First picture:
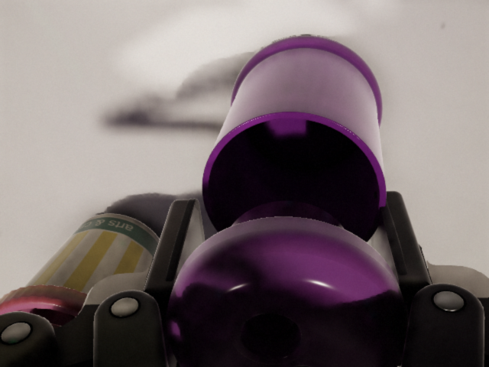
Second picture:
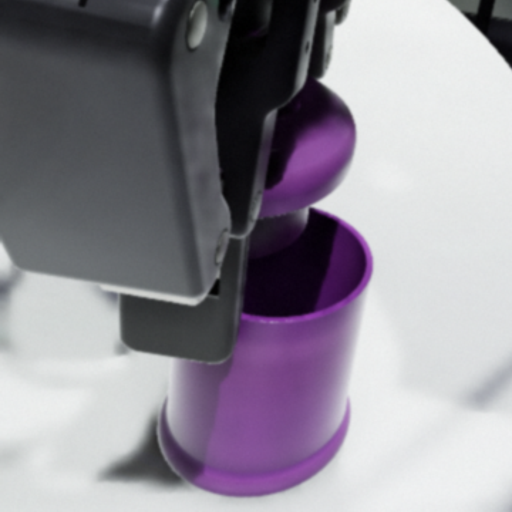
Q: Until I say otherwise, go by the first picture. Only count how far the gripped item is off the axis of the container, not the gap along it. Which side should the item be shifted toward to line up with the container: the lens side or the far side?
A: the lens side
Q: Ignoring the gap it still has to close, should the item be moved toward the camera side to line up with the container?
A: Yes
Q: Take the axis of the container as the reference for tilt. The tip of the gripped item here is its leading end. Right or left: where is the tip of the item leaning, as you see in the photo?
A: left
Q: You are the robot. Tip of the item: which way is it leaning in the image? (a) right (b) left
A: b
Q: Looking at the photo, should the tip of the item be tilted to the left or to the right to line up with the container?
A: To the right.
